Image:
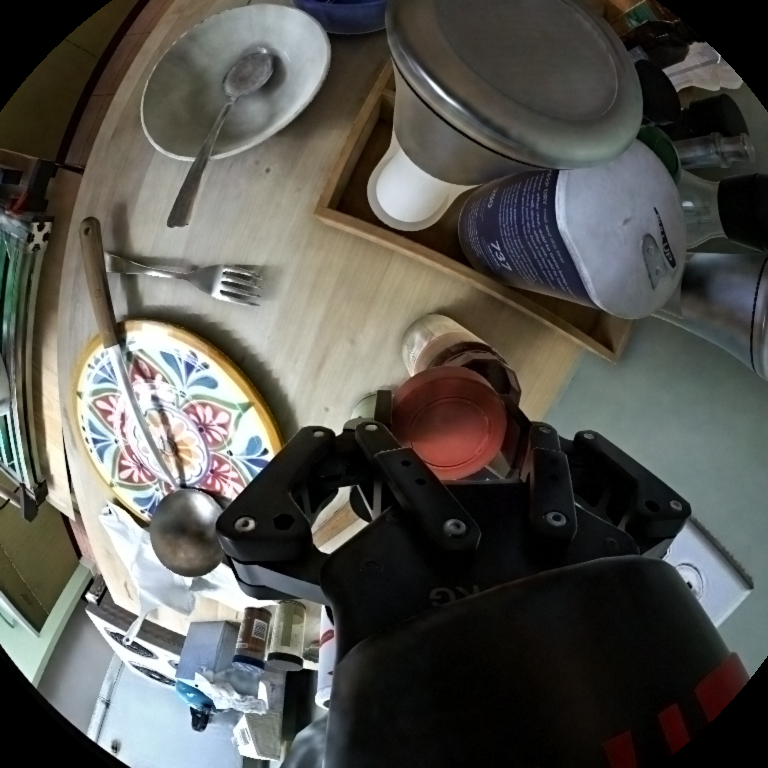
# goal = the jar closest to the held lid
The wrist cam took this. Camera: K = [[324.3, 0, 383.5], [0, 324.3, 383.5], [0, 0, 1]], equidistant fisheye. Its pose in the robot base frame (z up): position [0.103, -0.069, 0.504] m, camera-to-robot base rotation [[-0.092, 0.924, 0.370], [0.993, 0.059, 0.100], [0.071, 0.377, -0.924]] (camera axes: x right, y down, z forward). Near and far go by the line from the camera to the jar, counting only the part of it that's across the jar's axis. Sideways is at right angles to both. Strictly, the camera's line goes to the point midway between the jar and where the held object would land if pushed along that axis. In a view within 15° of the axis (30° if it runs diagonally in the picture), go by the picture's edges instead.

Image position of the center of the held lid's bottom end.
[444, 418]

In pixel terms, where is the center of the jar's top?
[479, 403]

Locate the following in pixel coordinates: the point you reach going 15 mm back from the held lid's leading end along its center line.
[449, 435]

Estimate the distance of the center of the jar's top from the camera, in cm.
17.1 cm

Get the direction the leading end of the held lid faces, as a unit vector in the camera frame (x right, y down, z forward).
[0.00, -0.40, 0.91]

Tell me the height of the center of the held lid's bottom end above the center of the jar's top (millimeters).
9.1 mm

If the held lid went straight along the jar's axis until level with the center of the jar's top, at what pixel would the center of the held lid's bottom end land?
[440, 410]

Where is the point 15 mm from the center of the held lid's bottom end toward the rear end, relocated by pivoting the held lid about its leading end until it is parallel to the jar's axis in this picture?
[452, 434]

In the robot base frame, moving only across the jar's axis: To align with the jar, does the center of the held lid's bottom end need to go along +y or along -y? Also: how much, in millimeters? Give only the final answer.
+y, 20.7 mm

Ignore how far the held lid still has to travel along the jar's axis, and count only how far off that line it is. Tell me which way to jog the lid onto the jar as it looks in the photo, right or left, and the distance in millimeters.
Right, 19.1 millimeters

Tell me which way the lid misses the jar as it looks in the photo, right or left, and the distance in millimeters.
Left, 19.1 millimeters

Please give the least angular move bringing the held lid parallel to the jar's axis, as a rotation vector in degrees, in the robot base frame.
[-4, -2, 0]

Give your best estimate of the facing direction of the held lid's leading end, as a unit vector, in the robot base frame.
[-0.04, 0.07, -1.00]

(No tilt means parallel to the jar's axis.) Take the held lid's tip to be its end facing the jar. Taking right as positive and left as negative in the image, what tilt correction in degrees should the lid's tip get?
-4.5°

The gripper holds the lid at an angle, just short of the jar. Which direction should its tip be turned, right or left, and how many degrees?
Left, 4.5 degrees

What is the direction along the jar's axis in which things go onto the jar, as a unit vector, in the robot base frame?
[0.00, 0.00, -1.00]
